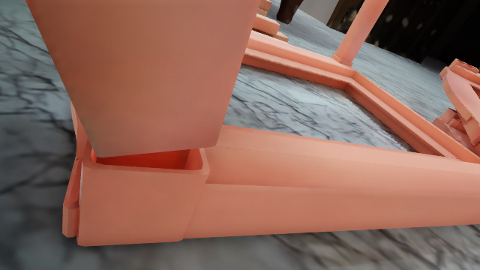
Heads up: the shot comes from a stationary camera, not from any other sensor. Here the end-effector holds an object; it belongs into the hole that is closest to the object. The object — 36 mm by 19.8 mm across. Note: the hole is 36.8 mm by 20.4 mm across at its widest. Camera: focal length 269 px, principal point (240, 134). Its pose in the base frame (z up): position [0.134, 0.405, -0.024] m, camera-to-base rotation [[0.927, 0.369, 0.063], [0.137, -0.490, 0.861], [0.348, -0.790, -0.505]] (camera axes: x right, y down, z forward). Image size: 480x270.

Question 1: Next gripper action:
Tilt the object's back end 8° right and 23° away from the camera, pivoting on its leading end. Roll it 4° clockwise, as seen from its back end. Move the object 3.3 mm away from the camera. Then slide it straight in.

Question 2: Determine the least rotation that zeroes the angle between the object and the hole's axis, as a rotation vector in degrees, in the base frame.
[-25, 2, 0]

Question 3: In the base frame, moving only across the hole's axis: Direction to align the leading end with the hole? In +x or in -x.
-x

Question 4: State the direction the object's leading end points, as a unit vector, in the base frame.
[0.04, 0.42, -0.91]

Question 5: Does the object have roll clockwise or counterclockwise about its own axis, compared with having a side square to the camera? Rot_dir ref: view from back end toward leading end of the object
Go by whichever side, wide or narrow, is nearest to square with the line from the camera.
counterclockwise

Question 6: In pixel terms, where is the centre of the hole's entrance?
(151, 148)

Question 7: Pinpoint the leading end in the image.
(157, 125)

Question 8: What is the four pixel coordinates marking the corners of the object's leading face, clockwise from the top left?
(96, 103), (207, 99), (217, 146), (94, 158)

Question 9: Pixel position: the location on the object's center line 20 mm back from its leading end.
(155, 82)

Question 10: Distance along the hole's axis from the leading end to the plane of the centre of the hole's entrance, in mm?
12.6 mm

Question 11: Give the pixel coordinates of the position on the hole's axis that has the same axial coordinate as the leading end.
(158, 119)

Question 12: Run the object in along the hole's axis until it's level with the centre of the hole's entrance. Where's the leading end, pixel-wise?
(150, 154)
